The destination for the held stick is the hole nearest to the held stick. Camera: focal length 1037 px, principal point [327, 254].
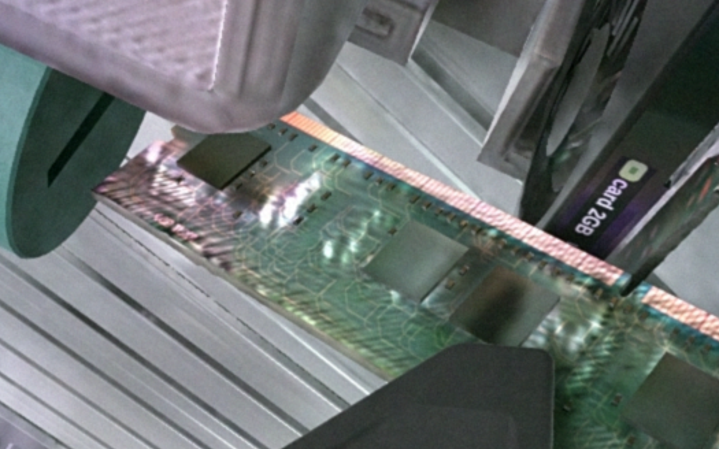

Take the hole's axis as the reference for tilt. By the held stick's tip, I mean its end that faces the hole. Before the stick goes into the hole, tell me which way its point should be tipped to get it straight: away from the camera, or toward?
Toward
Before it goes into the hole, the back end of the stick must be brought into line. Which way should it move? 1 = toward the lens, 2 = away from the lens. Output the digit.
2
